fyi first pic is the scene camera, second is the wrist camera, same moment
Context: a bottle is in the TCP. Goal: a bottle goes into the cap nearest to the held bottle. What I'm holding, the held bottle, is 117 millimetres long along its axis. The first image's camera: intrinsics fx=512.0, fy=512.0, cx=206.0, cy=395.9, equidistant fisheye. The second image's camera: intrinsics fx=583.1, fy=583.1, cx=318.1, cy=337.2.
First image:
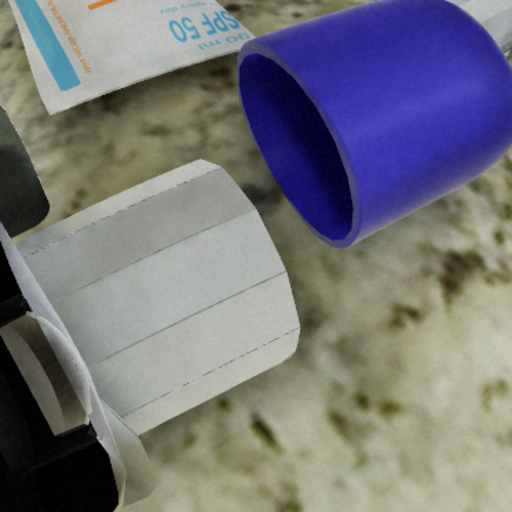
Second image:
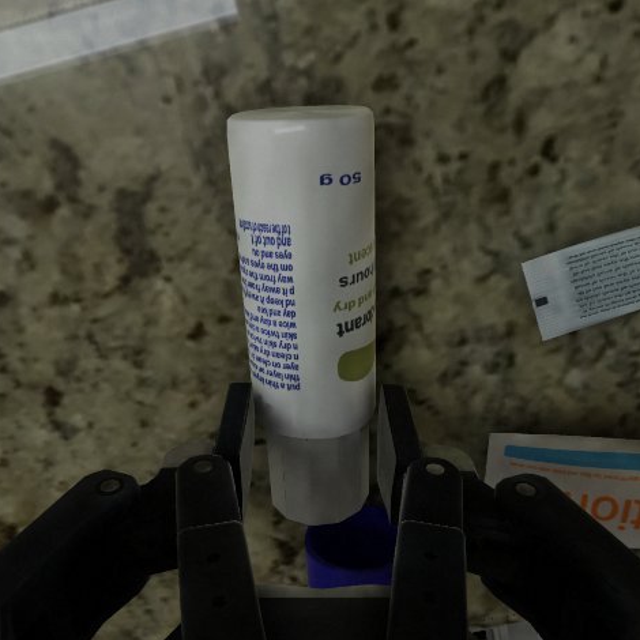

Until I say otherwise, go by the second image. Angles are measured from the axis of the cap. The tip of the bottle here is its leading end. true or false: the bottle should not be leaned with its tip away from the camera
true

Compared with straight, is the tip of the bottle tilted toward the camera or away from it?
The tip is tilted 7° away from the camera.

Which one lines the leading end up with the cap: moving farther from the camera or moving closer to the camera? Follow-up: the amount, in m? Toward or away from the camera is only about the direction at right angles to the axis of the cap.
0.0019 m closer

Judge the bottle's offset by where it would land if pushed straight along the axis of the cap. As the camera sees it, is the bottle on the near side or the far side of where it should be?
the far side
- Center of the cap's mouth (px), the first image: (292, 148)
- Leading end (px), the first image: (242, 259)
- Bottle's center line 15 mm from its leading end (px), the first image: (152, 302)
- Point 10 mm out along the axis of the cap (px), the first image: (238, 173)
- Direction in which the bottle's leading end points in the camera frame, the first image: [0.89, -0.46, 0.09]
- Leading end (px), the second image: (319, 490)
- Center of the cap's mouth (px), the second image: (359, 535)
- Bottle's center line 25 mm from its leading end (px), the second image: (316, 427)
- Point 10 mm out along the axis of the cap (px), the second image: (358, 509)
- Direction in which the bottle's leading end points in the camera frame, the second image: [0.04, 0.90, 0.44]
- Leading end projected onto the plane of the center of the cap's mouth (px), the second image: (321, 532)
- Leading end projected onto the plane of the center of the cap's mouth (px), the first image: (336, 212)
